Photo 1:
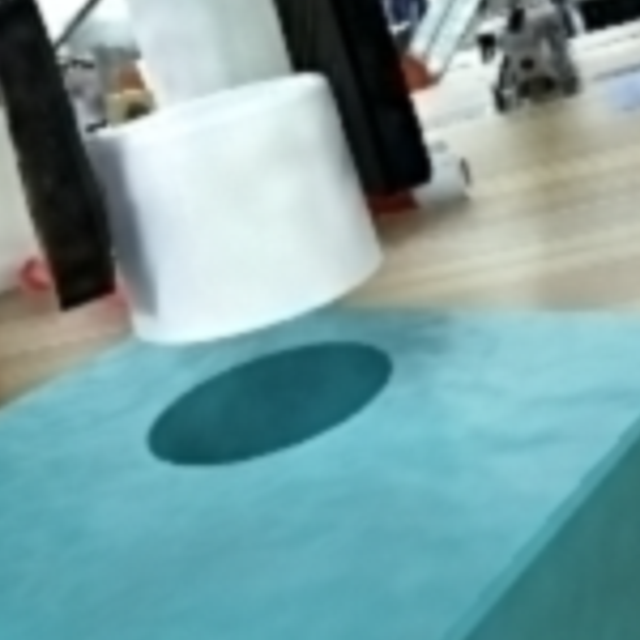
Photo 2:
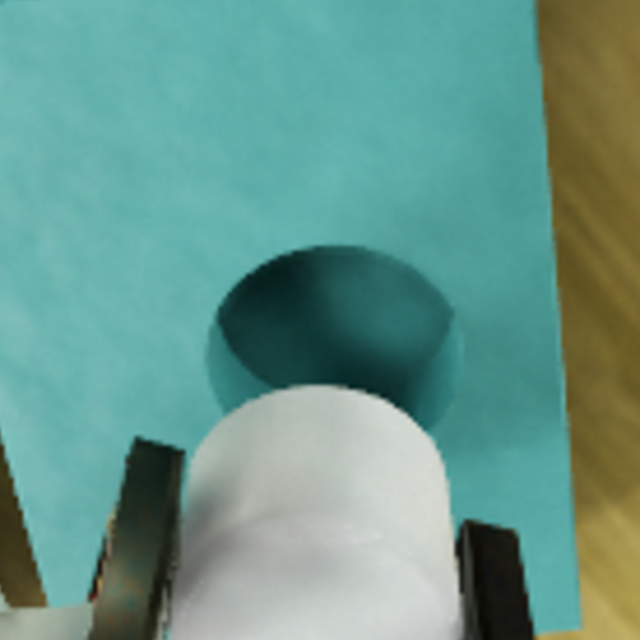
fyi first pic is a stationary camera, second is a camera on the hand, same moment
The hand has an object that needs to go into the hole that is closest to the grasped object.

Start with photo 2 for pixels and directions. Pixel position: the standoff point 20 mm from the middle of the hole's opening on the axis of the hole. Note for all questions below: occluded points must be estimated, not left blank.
[334, 445]

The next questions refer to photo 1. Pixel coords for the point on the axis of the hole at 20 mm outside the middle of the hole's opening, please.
[229, 262]

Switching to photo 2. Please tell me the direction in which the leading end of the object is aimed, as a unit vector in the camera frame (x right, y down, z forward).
[-0.02, -0.39, 0.92]

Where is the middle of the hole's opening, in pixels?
[334, 359]

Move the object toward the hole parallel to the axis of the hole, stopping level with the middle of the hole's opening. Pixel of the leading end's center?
[318, 418]

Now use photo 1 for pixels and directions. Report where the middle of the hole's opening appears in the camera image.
[269, 397]

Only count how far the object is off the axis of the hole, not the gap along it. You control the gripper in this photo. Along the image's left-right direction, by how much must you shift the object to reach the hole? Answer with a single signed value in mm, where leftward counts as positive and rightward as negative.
+3 mm

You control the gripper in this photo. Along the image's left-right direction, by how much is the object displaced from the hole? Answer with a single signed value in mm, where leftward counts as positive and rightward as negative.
-3 mm

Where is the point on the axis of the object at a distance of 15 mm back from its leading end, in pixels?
[228, 182]

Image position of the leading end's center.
[259, 290]

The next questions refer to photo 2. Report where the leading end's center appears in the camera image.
[316, 495]

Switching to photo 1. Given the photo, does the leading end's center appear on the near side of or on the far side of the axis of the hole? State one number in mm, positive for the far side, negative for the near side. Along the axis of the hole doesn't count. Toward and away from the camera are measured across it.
-10

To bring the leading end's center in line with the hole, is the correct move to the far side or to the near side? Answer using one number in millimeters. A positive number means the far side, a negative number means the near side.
+10

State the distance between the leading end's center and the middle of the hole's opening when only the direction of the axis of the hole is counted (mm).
17 mm

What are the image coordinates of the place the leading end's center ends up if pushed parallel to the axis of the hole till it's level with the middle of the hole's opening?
[296, 416]

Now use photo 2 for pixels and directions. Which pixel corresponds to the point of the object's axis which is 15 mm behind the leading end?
[316, 575]
